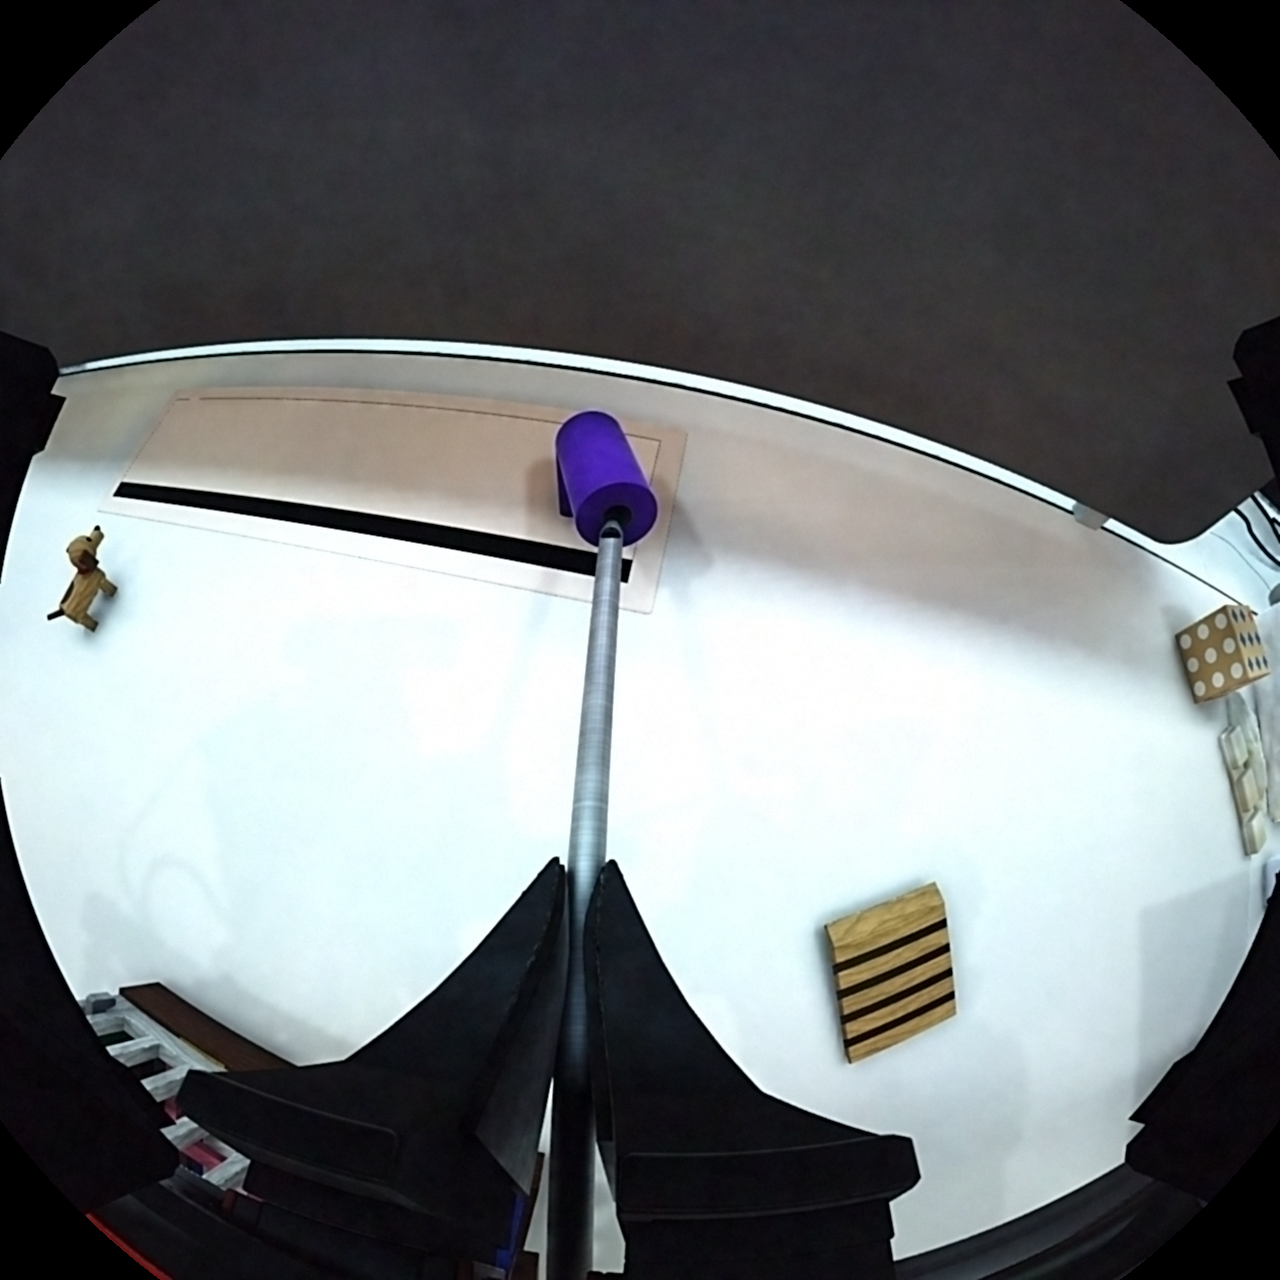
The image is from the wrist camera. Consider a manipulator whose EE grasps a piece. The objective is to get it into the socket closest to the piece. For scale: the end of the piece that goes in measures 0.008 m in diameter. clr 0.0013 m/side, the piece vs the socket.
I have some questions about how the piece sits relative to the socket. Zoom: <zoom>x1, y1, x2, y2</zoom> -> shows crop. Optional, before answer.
<zoom>570, 480, 670, 580</zoom>
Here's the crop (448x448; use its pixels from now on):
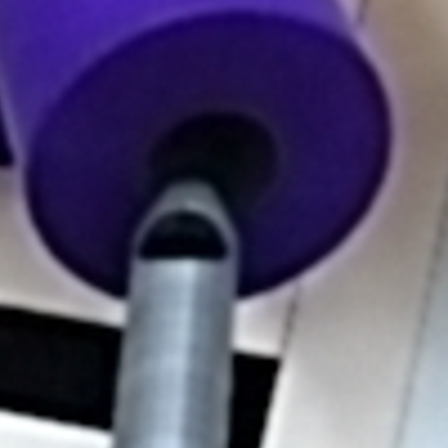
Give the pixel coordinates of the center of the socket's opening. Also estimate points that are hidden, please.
(212, 166)
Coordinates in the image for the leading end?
(190, 202)
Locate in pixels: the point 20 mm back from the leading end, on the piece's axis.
(176, 360)
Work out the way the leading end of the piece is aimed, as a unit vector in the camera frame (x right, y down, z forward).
[0.01, -0.72, 0.69]
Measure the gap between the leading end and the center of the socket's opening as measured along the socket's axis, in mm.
1.2 mm
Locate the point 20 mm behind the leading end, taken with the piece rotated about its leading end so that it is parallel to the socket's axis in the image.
(248, 368)
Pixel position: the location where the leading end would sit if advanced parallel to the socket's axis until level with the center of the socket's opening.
(187, 192)
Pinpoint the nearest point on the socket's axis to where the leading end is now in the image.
(215, 175)
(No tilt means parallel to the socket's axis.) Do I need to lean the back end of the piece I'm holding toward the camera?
No.
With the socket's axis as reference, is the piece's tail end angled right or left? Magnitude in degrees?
left, 13°
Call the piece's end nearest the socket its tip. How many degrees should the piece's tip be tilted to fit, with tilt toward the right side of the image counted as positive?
-13°
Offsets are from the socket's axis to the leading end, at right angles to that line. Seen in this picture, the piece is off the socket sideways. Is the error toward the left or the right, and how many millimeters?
Toward the left, 2.5 mm
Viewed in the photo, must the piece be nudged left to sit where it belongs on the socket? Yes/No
No
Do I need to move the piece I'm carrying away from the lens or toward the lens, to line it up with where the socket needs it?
I need to move it toward the lens.
